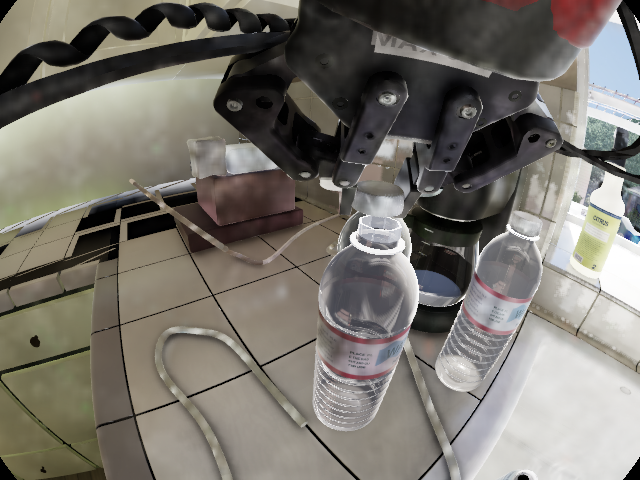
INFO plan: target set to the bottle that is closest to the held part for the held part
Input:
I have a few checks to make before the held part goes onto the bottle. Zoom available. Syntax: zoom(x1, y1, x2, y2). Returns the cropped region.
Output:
zoom(330, 140, 430, 240)
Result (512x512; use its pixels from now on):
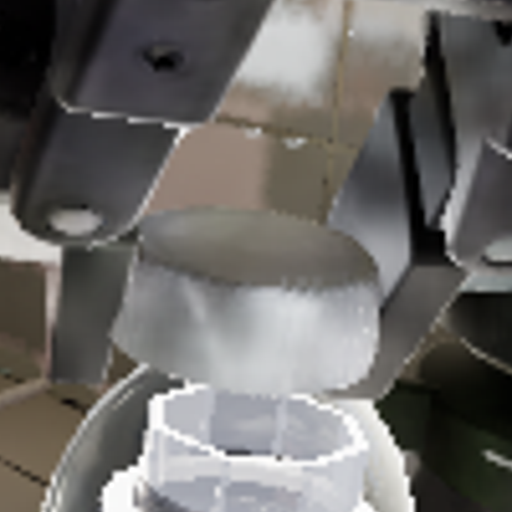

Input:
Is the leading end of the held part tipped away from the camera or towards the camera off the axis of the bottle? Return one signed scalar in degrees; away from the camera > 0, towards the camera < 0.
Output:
+4

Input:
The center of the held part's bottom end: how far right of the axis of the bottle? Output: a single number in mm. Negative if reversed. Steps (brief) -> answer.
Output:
Leading end at (240, 340), bottle at (258, 421)
Gap along the axis ≈ 6.2 mm
Pushed straight on, it lands at (233, 391)
Its miss has a component of 28.2 px left
Scale that way ≈ 9.03 px/mm
Offset = 28.2 / 9.03 = 3.1 mm
Final answer: -3.1

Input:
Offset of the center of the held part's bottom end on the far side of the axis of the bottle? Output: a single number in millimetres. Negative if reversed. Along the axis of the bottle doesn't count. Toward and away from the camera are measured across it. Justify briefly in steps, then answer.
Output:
Leading end at (240, 340), bottle at (258, 421)
Gap along the axis ≈ 6.2 mm
Pushed straight on, it lands at (233, 391)
Its miss has a component of 25.7 px away from the camera
Scale that way ≈ 3.13 px/mm
Offset = 25.7 / 3.13 = 8.2 mm
Final answer: +8.2
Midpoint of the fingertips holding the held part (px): (212, 318)
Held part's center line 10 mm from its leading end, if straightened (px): (250, 253)
